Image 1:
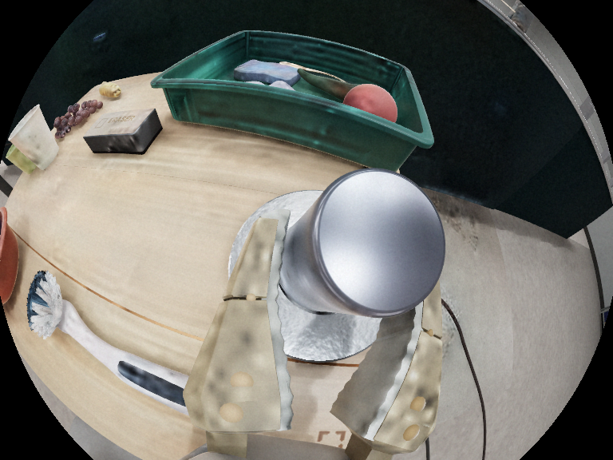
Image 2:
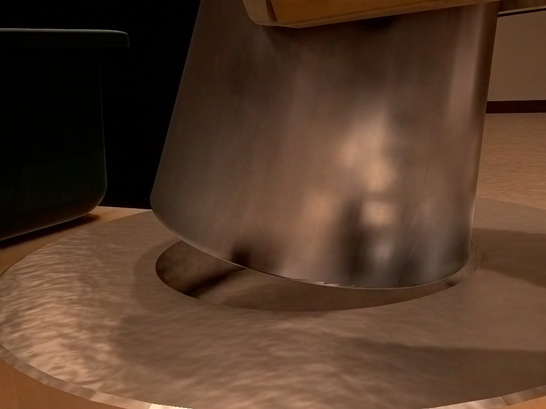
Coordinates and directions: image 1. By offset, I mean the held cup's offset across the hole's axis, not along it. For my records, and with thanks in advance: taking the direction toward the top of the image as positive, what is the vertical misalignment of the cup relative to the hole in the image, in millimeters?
+1 mm
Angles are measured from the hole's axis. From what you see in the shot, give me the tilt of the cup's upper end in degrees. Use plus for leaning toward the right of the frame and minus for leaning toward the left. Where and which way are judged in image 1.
-2°
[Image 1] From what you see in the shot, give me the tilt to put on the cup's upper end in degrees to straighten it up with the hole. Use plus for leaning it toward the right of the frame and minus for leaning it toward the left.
2°
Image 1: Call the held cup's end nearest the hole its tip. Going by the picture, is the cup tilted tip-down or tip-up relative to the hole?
tip-up
